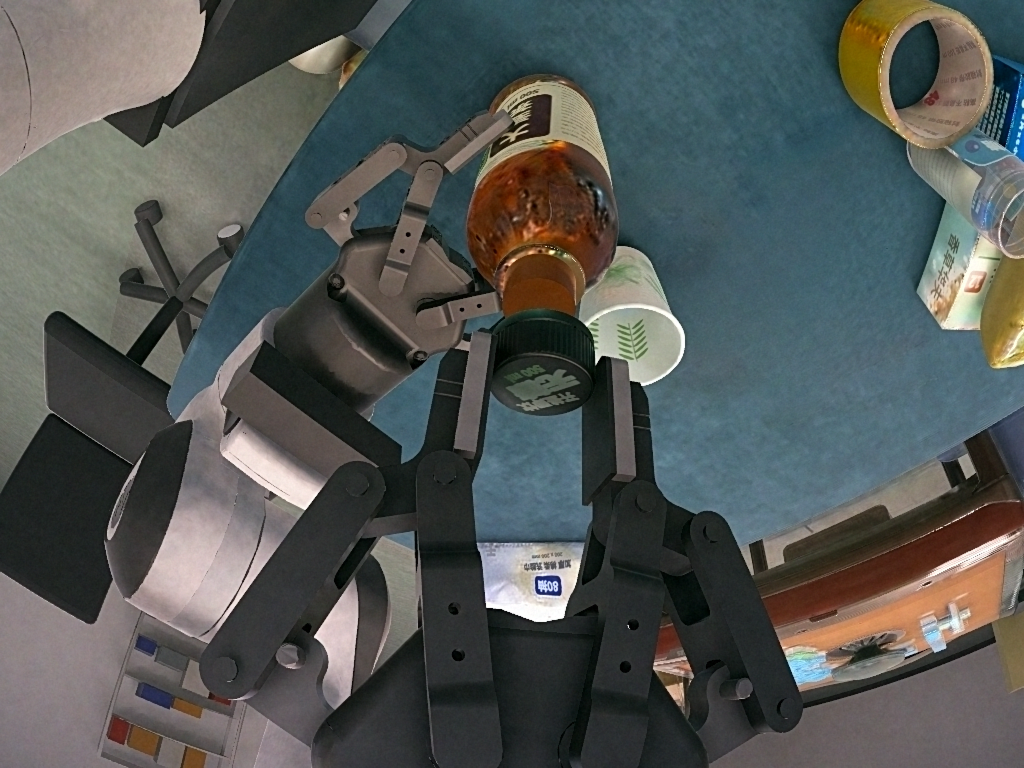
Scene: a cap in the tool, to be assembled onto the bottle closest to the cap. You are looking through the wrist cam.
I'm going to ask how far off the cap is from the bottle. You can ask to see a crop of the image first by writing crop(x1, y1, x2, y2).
crop(430, 170, 670, 410)
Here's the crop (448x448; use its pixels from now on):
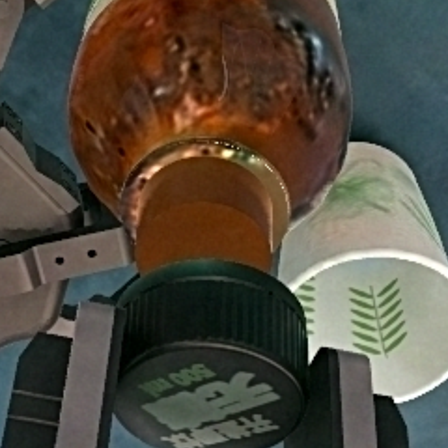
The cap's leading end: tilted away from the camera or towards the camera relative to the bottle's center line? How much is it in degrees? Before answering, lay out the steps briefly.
If it were straight, the cap would be seen about 42° from end-on
It's seen about 49° from end-on
Its rear end leans 49 - 42 = 7° away from the camera, so its leading end points towards the camera
Answer: towards, 7°
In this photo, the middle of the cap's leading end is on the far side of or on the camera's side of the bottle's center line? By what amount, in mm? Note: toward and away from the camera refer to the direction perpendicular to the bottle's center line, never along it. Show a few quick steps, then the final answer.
Leading end at (209, 325), bottle at (203, 258)
Gap along the axis ≈ 24.5 mm
Pushed straight on, it lands at (215, 234)
Its miss has a component of 25.3 px towards the camera
Scale that way ≈ 4.42 px/mm
Offset = 25.3 / 4.42 = 5.7 mm
Answer: camera's side, 5.7 mm
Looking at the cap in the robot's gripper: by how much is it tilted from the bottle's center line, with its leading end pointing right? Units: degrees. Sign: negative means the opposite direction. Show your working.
Leading end at (209, 325)
10 mm back along its center line: (207, 375)
If it were straight, that would be at (207, 369)
The difference has a component of 1.1 px right
At about 6.56 px/mm, that's 1.1 / 6.56 = 0.2 mm
Its rear end leans asin(0.2 / 10) = 1° that way, so its leading end points left
Answer: -1
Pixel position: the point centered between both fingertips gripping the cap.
(209, 394)
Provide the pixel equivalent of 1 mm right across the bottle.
5.5
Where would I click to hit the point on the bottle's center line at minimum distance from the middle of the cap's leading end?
(196, 350)
